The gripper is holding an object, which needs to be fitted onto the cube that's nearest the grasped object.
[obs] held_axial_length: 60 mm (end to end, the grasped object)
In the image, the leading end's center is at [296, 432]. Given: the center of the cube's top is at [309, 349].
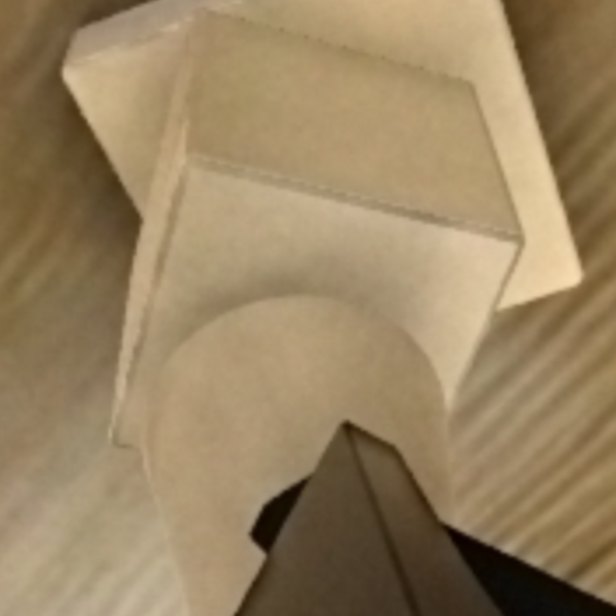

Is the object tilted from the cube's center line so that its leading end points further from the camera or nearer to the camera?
Further
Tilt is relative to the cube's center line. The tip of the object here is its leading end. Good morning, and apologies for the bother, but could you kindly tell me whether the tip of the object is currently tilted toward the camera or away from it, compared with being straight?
Away
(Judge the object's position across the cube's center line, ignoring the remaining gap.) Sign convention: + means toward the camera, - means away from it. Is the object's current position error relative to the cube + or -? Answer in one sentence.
The error is -.
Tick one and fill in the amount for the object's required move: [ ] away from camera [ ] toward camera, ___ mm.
Toward camera, 1.0 mm
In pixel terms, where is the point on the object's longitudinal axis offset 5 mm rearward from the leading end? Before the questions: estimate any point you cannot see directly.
[302, 464]
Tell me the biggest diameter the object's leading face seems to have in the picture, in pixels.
305 px
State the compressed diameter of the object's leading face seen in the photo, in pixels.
262 px
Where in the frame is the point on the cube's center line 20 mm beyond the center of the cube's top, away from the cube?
[321, 518]
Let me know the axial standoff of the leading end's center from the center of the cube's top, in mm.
9.4 mm
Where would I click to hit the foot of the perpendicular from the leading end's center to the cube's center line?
[314, 421]
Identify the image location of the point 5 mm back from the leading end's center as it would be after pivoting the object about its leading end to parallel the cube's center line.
[298, 475]
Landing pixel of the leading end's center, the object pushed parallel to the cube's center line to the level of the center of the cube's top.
[292, 358]
